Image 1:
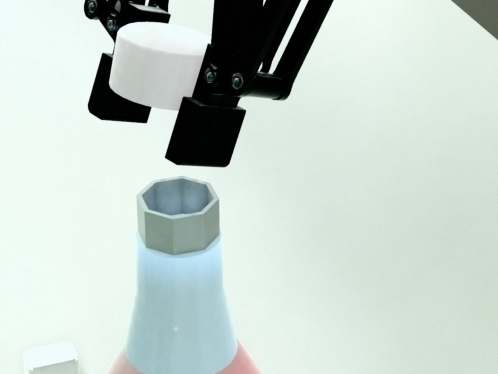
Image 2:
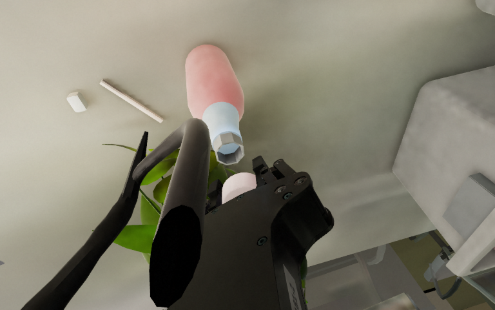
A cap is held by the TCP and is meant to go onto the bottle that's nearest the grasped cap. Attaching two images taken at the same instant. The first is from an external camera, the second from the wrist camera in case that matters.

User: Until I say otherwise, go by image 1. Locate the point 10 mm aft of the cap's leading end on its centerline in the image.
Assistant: (167, 58)

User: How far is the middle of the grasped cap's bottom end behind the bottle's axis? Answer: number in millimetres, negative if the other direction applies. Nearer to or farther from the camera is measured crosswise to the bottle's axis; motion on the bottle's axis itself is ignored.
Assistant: -4

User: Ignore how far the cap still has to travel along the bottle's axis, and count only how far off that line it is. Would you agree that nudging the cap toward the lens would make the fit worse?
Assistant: Yes

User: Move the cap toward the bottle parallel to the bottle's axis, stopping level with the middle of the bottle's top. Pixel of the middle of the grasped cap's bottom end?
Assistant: (165, 203)

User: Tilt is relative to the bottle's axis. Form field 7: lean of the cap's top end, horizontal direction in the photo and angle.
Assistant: Right, 11°

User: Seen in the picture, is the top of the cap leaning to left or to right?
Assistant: right

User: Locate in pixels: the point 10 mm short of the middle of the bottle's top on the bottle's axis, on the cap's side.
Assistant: (177, 167)

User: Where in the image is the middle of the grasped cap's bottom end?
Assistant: (161, 91)

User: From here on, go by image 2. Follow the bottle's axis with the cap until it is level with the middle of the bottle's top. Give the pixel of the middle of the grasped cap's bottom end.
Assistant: (234, 157)

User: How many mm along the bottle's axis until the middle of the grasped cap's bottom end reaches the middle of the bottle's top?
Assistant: 37 mm

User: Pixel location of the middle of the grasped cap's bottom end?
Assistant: (243, 190)

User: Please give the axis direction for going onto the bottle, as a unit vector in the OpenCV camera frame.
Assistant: [-0.22, -0.62, 0.75]

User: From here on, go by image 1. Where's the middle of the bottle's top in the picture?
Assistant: (177, 196)

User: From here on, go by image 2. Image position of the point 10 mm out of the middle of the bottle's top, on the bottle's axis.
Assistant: (232, 161)

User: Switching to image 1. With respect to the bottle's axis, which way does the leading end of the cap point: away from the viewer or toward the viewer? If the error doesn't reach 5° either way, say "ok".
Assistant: toward

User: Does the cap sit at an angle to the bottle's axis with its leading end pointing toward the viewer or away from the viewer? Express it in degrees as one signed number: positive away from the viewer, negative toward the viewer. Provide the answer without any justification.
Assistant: -9

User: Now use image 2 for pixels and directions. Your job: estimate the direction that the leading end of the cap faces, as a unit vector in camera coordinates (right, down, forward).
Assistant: [-0.09, -0.46, 0.89]

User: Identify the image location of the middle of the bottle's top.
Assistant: (230, 153)

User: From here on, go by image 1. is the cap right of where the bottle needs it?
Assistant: no

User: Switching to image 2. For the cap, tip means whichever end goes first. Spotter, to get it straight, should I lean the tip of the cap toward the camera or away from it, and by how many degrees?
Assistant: Toward the camera, 13°

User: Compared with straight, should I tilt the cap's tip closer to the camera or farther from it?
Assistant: Closer to the camera.
